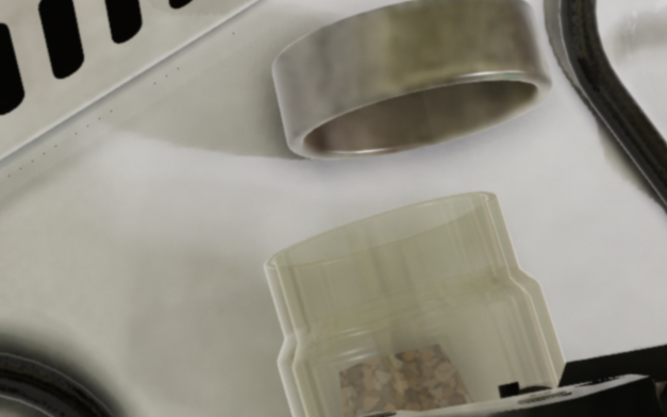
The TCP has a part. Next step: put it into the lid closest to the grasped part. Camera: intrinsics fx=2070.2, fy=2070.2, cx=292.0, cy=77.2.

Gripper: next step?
Tilt the part's back end 4 degrees to the left and 3 degrees nearer to the camera, pivoting on its leading end. Move the part 10 mm to the right and 6 mm further from the camera. Then push it straight in.
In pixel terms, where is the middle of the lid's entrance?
(421, 120)
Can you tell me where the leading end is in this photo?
(379, 230)
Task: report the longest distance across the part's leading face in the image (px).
243 px
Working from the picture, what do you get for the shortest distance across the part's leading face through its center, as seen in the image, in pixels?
32 px
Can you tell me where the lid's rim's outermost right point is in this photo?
(539, 93)
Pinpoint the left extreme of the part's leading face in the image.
(263, 265)
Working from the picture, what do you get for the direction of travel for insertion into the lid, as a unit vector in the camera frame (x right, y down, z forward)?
[-0.21, -0.94, 0.25]
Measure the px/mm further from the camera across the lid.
1.4
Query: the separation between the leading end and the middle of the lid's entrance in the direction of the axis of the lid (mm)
17 mm
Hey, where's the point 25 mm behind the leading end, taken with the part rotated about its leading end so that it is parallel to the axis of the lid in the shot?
(415, 387)
